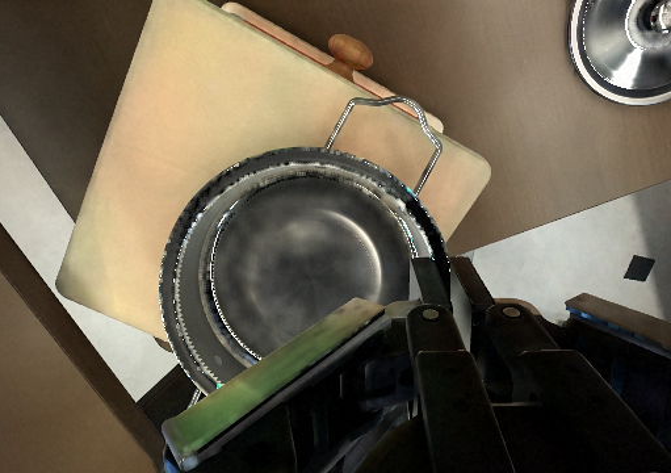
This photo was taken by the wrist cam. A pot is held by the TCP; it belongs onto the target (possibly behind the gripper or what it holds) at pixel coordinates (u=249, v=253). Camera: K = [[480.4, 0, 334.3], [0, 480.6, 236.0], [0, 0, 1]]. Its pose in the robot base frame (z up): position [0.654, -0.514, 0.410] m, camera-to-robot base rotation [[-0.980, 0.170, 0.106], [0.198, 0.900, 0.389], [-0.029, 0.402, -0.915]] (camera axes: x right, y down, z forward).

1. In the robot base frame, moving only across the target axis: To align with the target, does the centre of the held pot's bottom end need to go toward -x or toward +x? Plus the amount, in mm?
29.9 mm +x
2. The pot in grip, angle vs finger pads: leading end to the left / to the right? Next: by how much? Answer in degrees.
0°
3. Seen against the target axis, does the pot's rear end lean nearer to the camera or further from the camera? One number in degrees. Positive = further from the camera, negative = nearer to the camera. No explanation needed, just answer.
-16
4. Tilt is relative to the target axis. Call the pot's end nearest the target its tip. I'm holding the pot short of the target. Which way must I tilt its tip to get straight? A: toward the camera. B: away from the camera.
A
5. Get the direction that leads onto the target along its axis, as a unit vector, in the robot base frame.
[0.00, 0.00, -1.00]
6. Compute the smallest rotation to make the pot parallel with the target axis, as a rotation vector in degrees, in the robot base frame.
[-16, 3, 0]
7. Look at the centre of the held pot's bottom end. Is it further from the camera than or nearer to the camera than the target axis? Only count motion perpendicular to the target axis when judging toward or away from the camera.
Nearer
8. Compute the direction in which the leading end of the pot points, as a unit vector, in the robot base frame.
[0.06, 0.27, -0.96]
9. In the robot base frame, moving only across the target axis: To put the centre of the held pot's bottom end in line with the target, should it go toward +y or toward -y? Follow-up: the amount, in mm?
3.9 mm -y
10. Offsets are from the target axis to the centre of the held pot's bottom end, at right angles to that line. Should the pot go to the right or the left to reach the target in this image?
The left
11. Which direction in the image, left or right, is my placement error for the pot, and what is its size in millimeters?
Right, 28.0 mm
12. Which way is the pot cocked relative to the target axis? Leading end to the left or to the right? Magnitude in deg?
5° right
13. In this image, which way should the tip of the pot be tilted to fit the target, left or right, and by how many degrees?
Left, 5 degrees
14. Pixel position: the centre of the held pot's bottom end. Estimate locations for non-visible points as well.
[311, 277]
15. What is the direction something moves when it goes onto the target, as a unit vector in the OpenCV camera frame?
[0.03, -0.40, 0.92]
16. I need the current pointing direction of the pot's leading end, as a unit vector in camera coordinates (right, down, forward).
[0.02, -0.13, 0.99]
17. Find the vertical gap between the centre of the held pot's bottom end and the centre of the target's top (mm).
25.1
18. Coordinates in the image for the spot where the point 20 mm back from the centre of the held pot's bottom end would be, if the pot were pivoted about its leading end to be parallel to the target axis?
[307, 304]
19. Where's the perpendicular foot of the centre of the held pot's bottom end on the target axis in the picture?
[237, 281]
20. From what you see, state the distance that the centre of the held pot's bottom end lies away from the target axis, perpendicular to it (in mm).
30.1
